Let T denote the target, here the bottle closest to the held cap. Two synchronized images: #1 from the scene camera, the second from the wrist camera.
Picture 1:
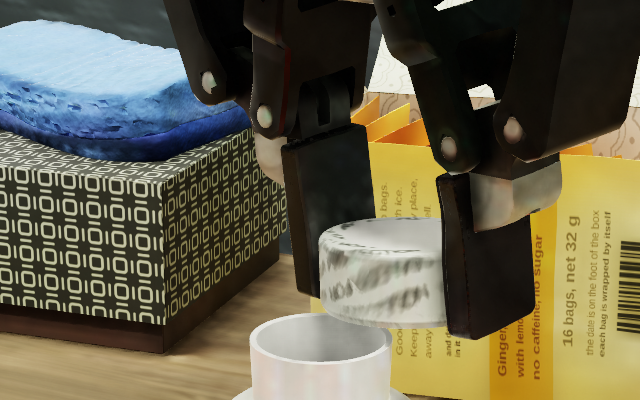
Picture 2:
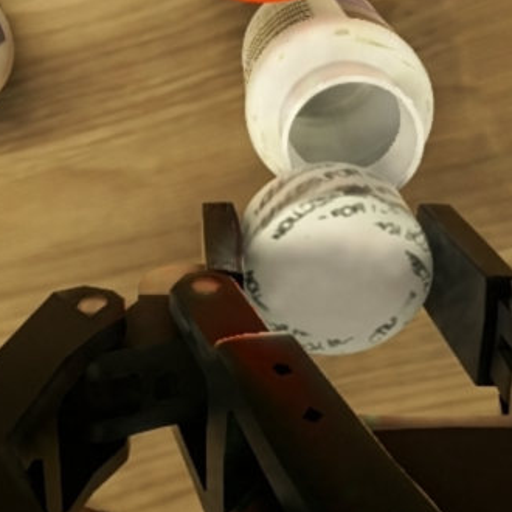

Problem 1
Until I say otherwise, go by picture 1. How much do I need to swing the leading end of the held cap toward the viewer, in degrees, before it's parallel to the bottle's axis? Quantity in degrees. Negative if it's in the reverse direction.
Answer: -5
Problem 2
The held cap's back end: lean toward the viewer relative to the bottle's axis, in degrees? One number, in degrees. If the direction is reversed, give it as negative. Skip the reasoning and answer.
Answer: -5
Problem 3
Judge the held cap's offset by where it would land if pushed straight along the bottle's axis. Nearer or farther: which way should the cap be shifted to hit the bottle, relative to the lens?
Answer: Nearer
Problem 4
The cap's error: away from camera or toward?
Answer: Away from the camera.
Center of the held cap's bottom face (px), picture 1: (407, 308)
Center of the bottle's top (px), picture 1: (321, 337)
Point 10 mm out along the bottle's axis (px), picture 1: (321, 293)
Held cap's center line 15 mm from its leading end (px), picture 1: (407, 242)
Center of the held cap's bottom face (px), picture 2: (323, 235)
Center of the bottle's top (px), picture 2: (352, 143)
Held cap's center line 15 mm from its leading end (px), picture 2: (336, 275)
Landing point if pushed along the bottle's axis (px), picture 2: (321, 229)
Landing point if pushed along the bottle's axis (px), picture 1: (407, 319)
